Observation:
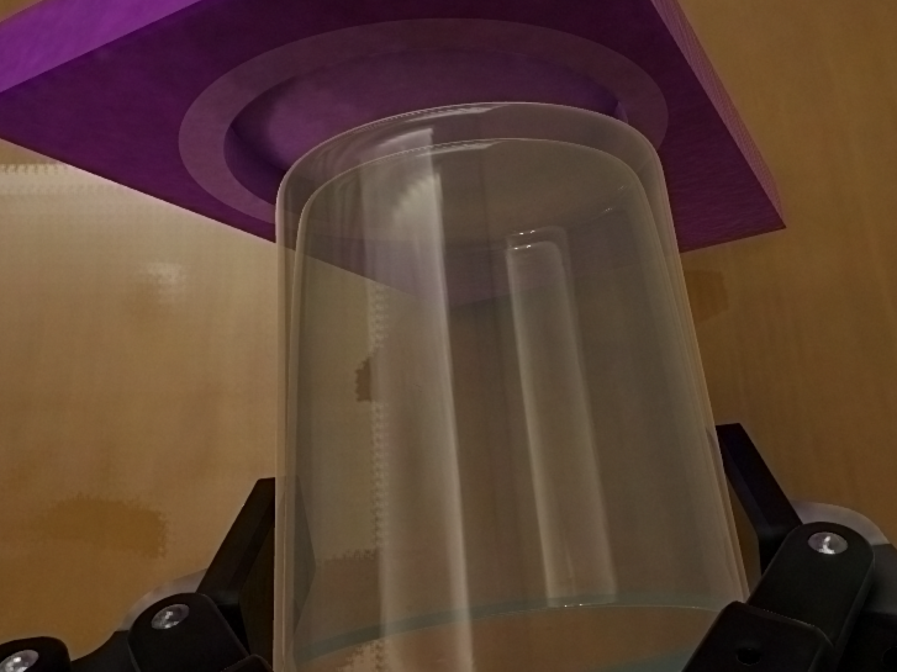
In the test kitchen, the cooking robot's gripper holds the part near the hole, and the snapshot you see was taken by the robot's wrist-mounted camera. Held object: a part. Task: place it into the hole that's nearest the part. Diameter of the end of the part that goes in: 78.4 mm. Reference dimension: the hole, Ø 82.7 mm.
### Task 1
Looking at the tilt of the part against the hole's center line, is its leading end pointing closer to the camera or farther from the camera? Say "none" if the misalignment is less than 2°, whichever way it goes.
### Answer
closer
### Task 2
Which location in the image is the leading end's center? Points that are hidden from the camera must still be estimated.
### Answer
[469, 175]
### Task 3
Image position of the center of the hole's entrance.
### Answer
[431, 157]
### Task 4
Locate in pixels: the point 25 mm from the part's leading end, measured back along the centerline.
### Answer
[481, 291]
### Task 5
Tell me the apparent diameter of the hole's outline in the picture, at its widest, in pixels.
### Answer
405
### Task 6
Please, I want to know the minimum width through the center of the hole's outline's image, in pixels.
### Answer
180
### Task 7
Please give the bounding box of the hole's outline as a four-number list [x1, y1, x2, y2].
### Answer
[223, 47, 628, 228]
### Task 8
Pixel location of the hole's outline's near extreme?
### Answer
[417, 48]
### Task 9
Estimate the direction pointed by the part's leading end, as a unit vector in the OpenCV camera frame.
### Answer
[-0.11, -0.94, 0.33]
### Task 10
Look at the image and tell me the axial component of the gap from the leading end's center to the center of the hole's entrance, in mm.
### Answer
4.5
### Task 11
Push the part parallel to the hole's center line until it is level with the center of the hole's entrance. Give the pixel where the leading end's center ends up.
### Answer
[468, 155]
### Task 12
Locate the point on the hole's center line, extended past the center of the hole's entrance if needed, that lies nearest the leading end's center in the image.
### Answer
[433, 177]
